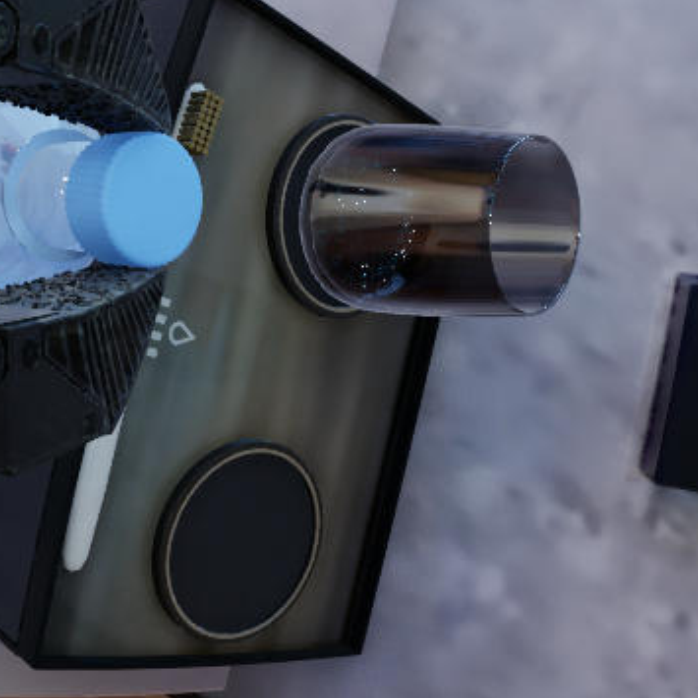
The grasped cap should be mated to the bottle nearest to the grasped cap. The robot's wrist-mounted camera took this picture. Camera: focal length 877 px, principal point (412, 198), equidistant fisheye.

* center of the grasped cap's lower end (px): (117, 199)
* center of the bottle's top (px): (84, 196)
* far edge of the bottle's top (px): (129, 198)
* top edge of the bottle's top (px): (87, 141)
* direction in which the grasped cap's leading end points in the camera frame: [-0.84, -0.01, 0.54]
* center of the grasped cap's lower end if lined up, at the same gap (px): (92, 196)
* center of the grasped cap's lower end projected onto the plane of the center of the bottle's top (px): (109, 198)
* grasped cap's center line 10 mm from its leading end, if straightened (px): (140, 200)
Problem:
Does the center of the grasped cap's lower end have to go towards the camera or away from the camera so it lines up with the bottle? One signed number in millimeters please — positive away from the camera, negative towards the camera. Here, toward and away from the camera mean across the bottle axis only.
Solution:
-6.9
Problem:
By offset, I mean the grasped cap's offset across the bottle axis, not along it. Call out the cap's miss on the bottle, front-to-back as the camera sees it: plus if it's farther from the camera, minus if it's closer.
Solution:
+6.9 mm
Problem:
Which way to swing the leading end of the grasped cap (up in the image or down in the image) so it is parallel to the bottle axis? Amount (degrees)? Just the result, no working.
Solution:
up, 1 deg
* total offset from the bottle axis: 6.9 mm
